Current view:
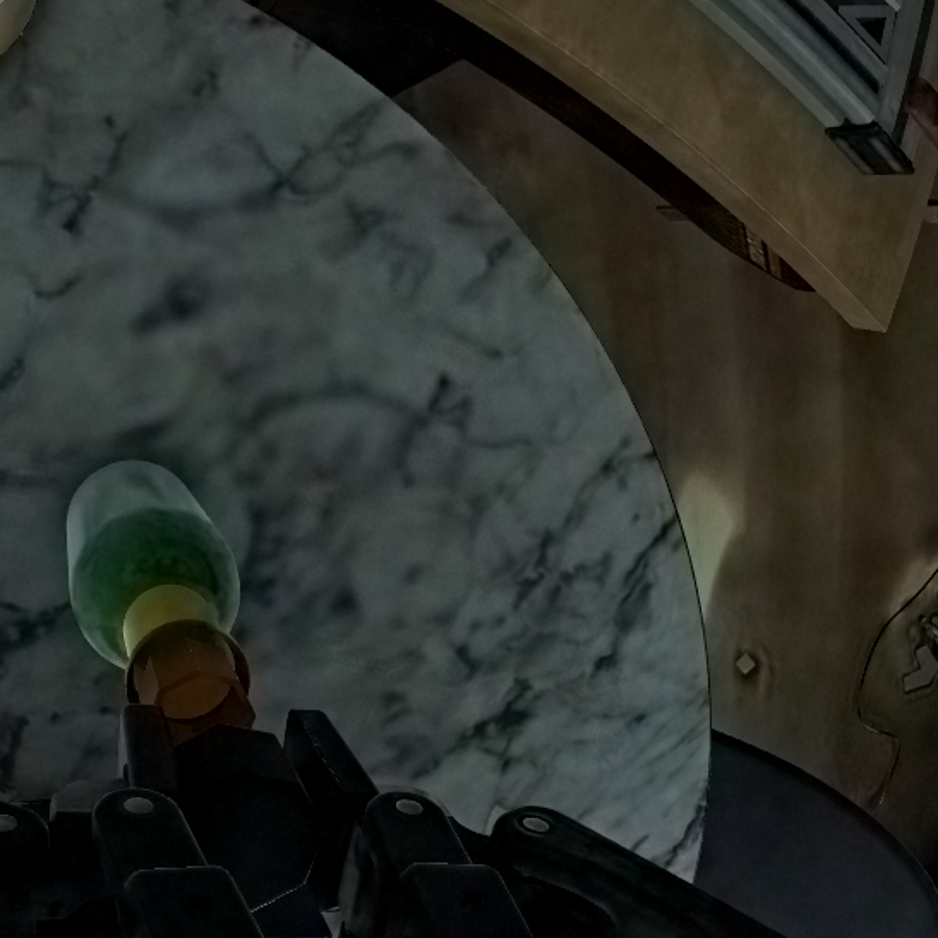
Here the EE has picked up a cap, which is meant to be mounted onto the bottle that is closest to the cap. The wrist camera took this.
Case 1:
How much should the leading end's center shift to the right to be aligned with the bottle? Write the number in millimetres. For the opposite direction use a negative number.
-0.1
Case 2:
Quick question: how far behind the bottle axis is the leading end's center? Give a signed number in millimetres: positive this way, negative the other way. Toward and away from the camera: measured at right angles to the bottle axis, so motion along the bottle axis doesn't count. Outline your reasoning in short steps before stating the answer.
Leading end at (223, 786), bottle at (201, 721)
Gap along the axis ≈ 19.2 mm
Pushed straight on, it lands at (207, 739)
Its miss has a component of 18.9 px away from the viewer
Scale that way ≈ 4.51 px/mm
Offset = 18.9 / 4.51 = 4.2 mm
So: 4.2
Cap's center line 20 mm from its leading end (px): (244, 845)
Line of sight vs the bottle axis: 27°
